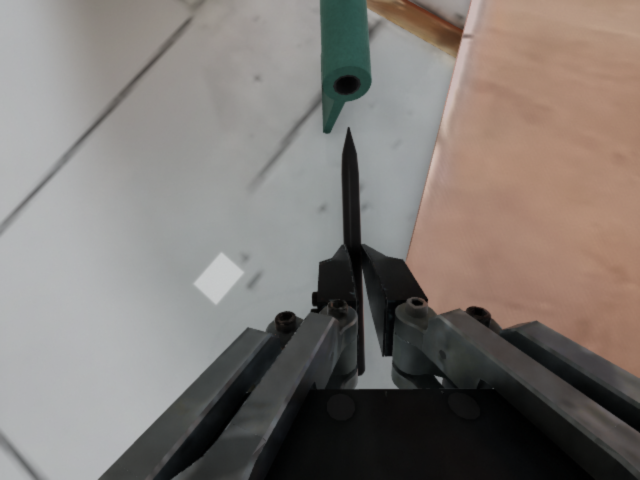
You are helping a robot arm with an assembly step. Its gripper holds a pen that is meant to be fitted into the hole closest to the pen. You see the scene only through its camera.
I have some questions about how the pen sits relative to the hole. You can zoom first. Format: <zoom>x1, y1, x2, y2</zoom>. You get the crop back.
<zoom>270, 60, 420, 210</zoom>
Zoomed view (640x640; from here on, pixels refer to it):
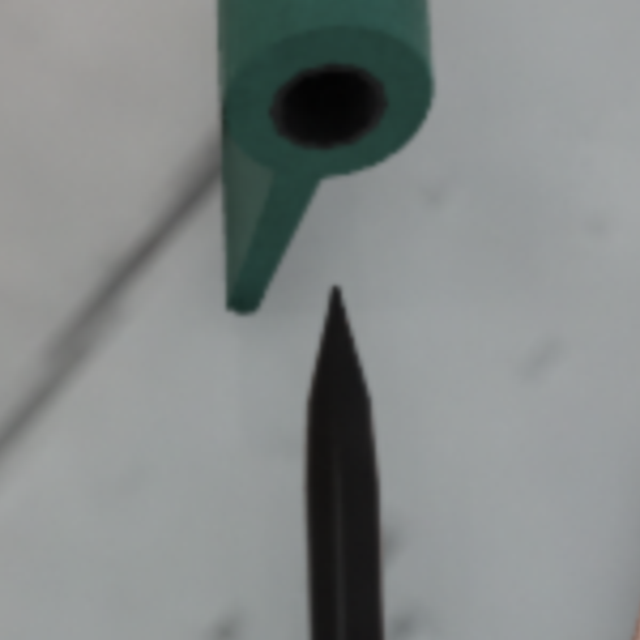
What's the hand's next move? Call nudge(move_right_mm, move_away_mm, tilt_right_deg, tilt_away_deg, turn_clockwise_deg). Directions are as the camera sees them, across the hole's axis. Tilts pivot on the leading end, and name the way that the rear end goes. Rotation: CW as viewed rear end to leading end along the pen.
nudge(0.2, -1.7, 1, -9, 0)
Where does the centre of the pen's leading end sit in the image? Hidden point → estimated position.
[335, 287]
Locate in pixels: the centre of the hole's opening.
[328, 108]
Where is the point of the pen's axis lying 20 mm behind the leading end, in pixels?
[340, 453]
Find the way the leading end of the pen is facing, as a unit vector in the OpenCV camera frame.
[-0.03, -1.00, 0.01]
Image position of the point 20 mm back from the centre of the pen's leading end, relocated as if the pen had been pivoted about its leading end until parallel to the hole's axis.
[343, 444]
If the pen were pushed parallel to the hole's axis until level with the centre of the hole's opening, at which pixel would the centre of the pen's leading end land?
[327, 119]
